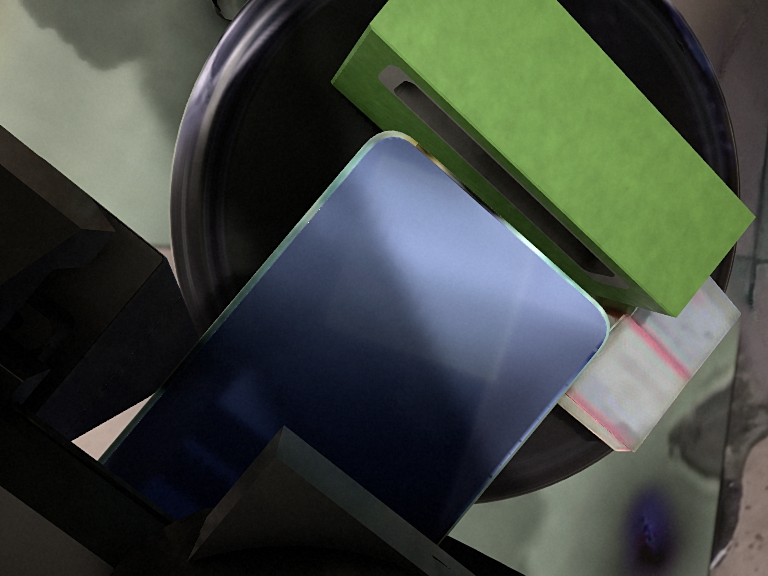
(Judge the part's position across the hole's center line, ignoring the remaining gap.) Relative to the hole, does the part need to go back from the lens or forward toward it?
Back from the lens, 21.3 mm.
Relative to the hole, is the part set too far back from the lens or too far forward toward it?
Too far forward toward the lens, 21.3 mm.
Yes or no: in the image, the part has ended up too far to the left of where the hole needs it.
No
